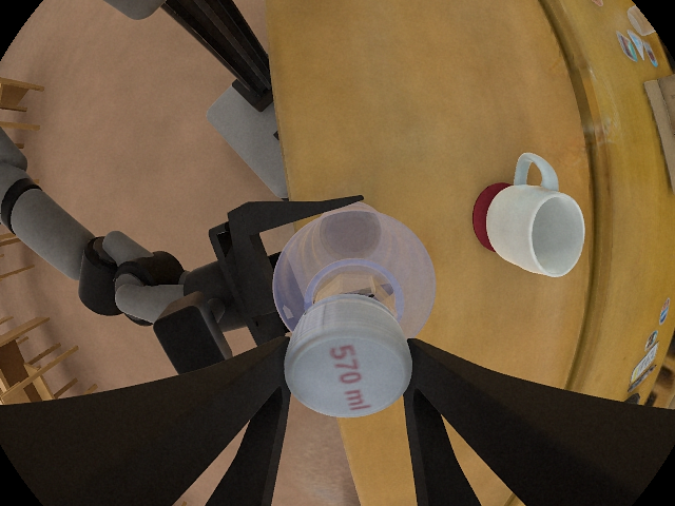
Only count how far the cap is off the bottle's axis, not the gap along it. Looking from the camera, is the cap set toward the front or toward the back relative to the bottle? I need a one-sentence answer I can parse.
It is set toward the back.

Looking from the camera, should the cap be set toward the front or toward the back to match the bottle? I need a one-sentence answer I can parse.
It should be set toward the front.

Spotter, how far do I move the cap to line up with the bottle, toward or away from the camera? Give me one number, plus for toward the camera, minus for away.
+2.9 mm

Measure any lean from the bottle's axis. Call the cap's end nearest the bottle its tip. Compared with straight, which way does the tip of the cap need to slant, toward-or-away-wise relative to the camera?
Away from the camera

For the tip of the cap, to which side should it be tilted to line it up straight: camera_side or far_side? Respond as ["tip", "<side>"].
["tip", "far_side"]

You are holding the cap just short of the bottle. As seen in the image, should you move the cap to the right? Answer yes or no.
Yes

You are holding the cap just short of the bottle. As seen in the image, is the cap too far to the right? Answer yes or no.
No

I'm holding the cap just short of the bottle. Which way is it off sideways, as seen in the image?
Left.
